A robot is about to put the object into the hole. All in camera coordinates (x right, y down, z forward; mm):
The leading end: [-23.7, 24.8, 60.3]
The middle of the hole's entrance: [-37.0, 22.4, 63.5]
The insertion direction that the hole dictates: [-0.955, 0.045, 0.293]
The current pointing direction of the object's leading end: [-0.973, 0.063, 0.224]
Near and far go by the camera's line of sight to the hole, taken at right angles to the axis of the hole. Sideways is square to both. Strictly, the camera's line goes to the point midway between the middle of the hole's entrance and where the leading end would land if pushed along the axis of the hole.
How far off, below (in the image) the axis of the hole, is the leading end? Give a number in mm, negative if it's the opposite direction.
2
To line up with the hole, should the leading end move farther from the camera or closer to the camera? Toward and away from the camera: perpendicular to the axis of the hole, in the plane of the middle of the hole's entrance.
Closer
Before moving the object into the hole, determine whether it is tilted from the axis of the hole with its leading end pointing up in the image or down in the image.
Down
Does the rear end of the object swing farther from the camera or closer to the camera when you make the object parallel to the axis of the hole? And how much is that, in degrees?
Closer, 3.3°
